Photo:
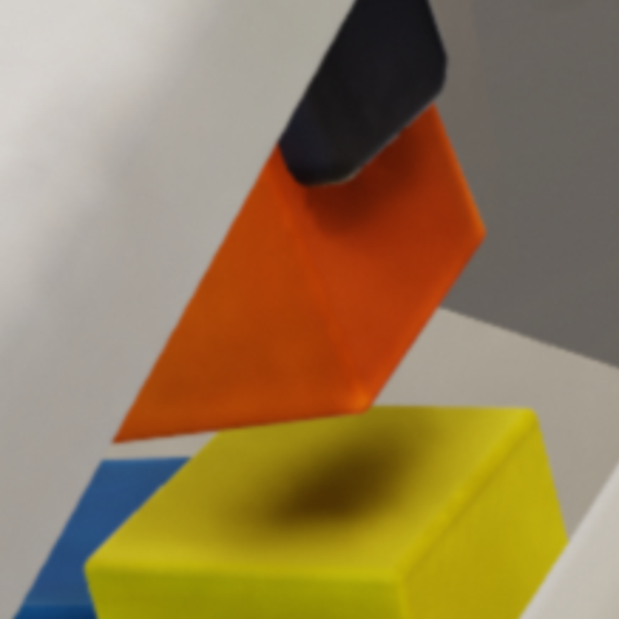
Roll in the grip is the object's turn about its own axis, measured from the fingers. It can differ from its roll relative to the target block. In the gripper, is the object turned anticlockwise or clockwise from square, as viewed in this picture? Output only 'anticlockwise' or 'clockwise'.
anticlockwise
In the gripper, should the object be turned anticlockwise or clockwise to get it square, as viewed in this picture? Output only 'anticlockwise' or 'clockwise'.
clockwise
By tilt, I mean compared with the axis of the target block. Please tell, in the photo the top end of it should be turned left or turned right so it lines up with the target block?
right
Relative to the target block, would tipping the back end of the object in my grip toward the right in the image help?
Yes
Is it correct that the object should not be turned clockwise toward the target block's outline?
No
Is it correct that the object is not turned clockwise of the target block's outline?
Yes
